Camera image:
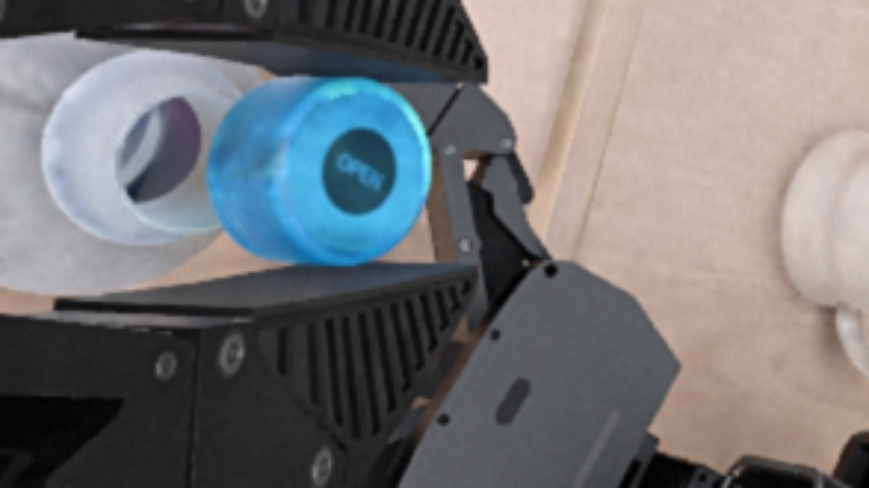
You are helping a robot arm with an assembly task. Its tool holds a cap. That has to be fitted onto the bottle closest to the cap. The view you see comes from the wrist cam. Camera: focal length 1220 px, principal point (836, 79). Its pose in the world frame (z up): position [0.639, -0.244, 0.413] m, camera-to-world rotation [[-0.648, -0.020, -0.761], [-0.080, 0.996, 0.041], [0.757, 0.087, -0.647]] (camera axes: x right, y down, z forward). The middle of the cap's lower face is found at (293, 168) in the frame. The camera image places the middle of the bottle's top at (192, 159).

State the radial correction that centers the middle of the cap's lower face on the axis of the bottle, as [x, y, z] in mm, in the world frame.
[13.1, -0.9, 0.0]
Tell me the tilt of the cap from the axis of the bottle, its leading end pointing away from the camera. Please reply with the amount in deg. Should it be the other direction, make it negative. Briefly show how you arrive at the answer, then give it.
If it were straight, the cap would be seen about 27° from end-on
It's seen about 35° from end-on
Its tail end leans 35 - 27 = 8° away from the camera, so its leading end points toward the camera
Final answer: -8
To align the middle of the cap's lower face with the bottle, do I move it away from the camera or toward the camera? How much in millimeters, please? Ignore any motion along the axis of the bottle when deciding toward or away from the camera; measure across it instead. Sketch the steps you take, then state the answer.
Leading end at (293, 168), bottle at (192, 159)
Gap along the axis ≈ 7.6 mm
Pushed straight on, it lands at (272, 162)
Its miss has a component of 75.8 px away from the camera
Scale that way ≈ 5.95 px/mm
Offset = 75.8 / 5.95 = 12.7 mm
Final answer: Toward, 12.7 mm
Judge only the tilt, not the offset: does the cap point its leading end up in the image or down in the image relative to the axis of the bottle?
Down
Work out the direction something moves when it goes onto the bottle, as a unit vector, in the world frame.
[0.00, 0.00, -1.00]
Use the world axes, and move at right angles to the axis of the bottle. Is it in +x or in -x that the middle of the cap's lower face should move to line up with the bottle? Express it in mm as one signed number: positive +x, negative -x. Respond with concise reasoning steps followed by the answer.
Move down in the image ≈ 3.3 mm, along [0.32, 0.95, 0.00]
Move away from the camera ≈ -12.7 mm, along [-0.95, 0.32, 0.00]
x: 3.3 × 0.32 + -12.7 × -0.95 = 13.1 mm
Final answer: 13.1
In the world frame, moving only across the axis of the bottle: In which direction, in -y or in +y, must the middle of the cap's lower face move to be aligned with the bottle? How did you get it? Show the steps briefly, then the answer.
Move down in the image ≈ 3.3 mm, along [0.32, 0.95, 0.00]
Move away from the camera ≈ -12.7 mm, along [-0.95, 0.32, 0.00]
y: 3.3 × 0.95 + -12.7 × 0.32 = -0.9 mm
Final answer: -y
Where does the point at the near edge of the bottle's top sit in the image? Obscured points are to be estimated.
(113, 136)
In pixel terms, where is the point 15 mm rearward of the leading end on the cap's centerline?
(352, 171)
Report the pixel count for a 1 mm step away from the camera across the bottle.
6.3
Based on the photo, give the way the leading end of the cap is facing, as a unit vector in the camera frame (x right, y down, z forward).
[-0.86, 0.01, 0.52]
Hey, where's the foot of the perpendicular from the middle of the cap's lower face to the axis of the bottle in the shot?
(212, 166)
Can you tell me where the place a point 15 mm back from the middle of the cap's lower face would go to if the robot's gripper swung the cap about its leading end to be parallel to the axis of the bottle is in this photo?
(337, 181)
